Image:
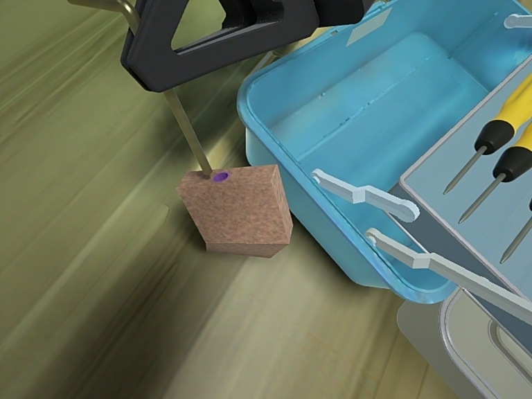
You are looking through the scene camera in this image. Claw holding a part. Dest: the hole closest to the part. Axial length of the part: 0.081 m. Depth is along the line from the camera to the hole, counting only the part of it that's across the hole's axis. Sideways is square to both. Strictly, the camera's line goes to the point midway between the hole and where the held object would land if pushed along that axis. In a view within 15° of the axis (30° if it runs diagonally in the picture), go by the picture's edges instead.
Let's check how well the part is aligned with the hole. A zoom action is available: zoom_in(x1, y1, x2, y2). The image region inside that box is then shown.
zoom_in(150, 110, 250, 210)
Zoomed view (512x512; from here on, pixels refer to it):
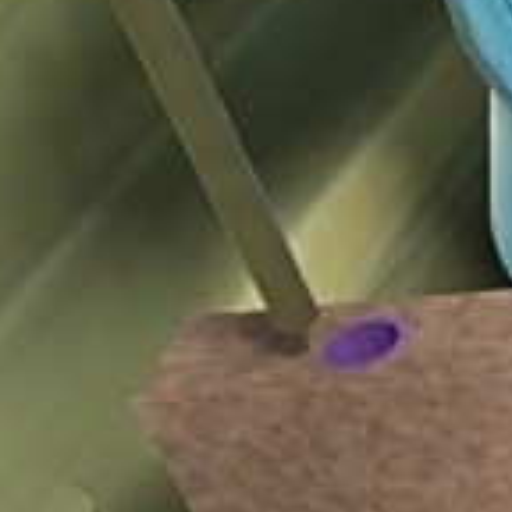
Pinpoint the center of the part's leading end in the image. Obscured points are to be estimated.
x=298, y=319
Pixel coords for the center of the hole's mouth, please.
x=362, y=343
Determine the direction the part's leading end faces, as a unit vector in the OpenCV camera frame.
[0.27, 0.73, 0.62]
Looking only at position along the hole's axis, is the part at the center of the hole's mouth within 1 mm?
no
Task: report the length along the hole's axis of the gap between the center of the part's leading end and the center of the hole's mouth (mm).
4 mm
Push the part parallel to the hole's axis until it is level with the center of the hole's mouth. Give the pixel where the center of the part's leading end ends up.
x=313, y=353
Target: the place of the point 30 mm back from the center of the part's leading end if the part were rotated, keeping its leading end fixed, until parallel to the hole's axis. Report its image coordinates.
x=169, y=27
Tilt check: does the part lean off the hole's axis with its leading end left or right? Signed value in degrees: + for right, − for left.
2
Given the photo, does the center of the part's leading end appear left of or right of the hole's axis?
left
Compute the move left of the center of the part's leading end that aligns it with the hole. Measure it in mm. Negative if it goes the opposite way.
-5
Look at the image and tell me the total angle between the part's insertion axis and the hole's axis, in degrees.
2°
